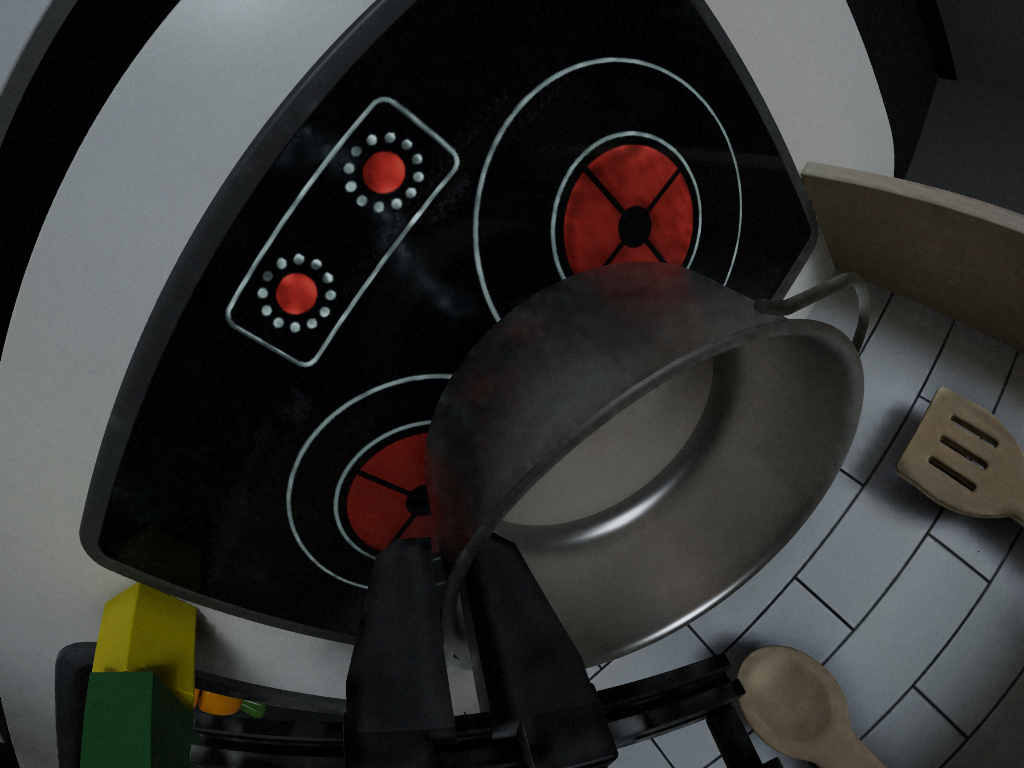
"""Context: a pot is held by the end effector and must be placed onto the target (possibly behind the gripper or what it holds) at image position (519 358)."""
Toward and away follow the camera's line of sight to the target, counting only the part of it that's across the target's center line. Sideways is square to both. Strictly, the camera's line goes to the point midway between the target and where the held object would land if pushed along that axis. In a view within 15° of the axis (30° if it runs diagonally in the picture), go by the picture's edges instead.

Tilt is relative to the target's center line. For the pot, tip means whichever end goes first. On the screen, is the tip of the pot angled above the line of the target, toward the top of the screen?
Yes
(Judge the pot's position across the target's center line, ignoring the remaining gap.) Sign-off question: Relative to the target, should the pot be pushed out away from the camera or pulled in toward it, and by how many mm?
In toward the camera, 25 mm
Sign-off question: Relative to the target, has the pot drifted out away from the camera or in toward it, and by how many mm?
Out away from the camera, 25 mm
